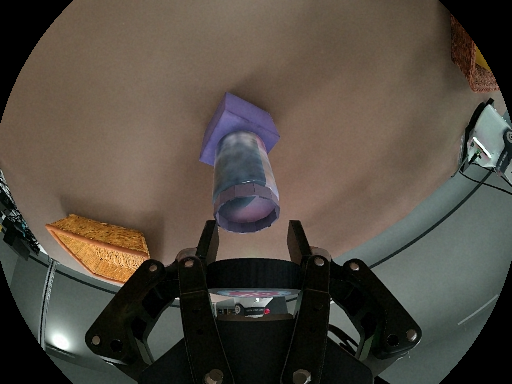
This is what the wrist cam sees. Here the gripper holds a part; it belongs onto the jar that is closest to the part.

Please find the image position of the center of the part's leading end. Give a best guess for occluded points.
(254, 270)

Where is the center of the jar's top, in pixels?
(247, 217)

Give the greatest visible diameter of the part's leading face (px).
94 px

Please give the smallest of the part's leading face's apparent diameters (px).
22 px

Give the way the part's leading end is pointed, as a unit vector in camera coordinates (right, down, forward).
[0.00, -0.79, 0.61]

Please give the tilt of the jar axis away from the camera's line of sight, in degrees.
55.4°

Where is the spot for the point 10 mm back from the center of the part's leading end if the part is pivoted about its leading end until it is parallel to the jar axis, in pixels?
(256, 287)

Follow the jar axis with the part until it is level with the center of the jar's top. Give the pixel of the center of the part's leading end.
(247, 214)

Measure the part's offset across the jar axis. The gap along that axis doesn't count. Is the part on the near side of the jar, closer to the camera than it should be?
Yes

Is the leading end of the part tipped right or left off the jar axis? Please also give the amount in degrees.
Right, 7.3°

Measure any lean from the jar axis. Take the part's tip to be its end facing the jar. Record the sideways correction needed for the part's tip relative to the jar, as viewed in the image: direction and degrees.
Left, 7.3°

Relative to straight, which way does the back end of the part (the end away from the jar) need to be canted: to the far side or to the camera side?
Camera side

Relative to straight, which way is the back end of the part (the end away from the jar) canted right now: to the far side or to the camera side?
Far side

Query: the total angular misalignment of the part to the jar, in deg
8.5°
